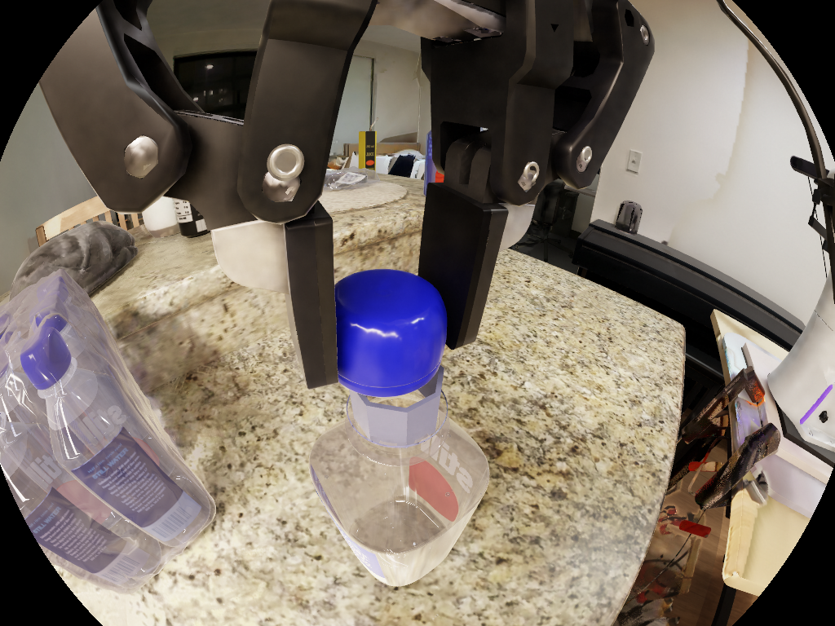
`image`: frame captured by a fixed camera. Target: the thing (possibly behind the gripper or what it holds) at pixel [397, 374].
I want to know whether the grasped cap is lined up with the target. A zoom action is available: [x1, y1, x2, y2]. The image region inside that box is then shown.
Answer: [300, 250, 490, 440]
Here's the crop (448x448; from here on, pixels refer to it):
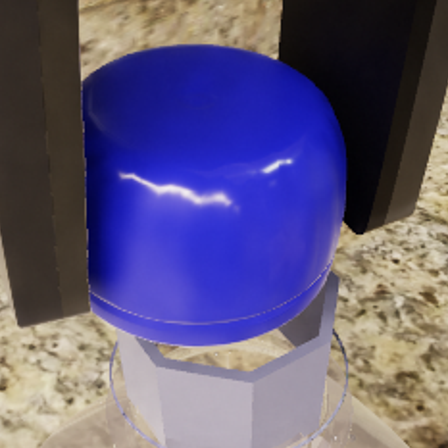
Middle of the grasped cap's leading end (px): (196, 250)
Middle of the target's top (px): (228, 292)
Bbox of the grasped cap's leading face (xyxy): [62, 171, 329, 353]
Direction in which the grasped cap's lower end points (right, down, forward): [-0.07, 0.82, 0.56]
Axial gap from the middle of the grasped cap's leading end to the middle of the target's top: 3.3 mm
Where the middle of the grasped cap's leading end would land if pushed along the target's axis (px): (197, 271)
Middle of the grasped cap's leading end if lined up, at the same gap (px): (228, 272)
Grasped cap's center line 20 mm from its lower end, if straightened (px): (192, 98)
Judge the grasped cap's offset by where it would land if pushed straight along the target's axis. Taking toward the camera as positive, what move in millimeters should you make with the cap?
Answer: 3.8 mm
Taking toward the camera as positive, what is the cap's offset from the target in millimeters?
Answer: -3.8 mm
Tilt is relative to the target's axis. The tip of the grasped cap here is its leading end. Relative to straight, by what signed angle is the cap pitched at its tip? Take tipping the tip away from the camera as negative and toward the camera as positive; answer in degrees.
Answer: -2°
